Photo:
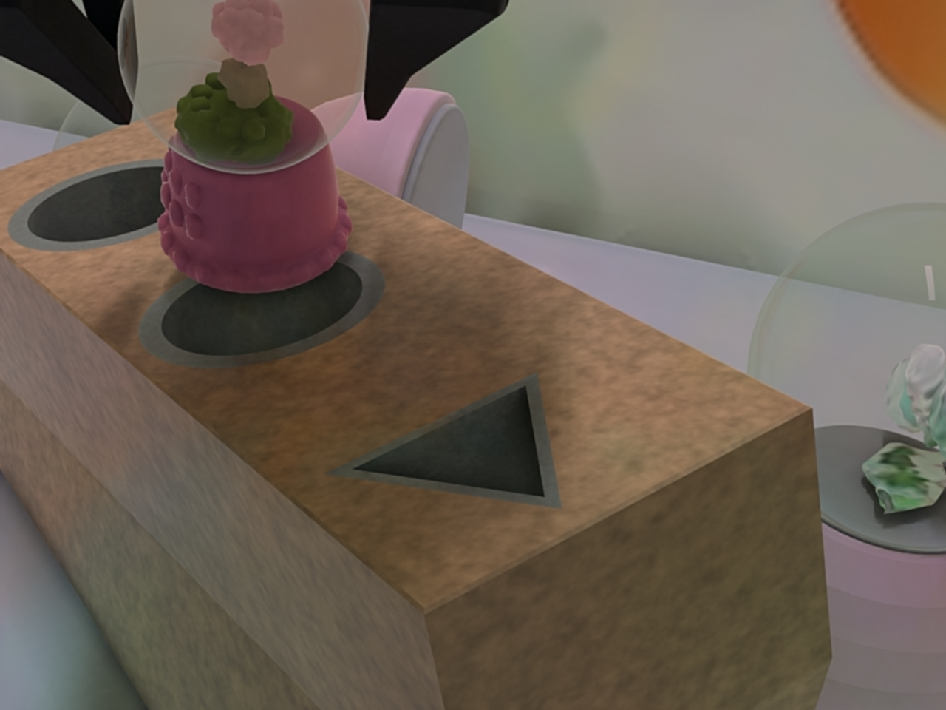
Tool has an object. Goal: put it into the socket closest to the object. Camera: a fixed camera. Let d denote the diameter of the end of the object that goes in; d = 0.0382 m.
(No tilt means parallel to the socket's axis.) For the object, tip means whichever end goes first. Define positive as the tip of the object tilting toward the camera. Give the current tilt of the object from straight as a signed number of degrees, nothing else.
-16
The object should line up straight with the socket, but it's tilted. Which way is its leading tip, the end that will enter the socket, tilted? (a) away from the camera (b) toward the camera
a
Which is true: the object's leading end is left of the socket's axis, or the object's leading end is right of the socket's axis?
Right
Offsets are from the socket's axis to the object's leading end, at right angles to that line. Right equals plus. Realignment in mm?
-2.0 mm
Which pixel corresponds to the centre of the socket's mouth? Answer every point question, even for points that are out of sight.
(262, 304)
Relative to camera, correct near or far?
Near
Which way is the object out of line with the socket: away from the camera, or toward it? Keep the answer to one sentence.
It is out of line away from the camera.
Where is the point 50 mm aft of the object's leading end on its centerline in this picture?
(243, 13)
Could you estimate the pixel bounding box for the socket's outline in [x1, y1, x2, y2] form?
[161, 257, 362, 355]
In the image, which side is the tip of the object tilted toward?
Left
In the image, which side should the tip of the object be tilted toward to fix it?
Right
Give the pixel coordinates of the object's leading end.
(255, 235)
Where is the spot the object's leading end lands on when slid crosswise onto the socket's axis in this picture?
(253, 271)
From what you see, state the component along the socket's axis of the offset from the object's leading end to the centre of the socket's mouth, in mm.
7.1 mm
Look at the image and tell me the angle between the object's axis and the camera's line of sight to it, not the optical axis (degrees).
51 deg
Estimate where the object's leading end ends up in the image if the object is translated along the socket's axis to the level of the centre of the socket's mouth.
(263, 267)
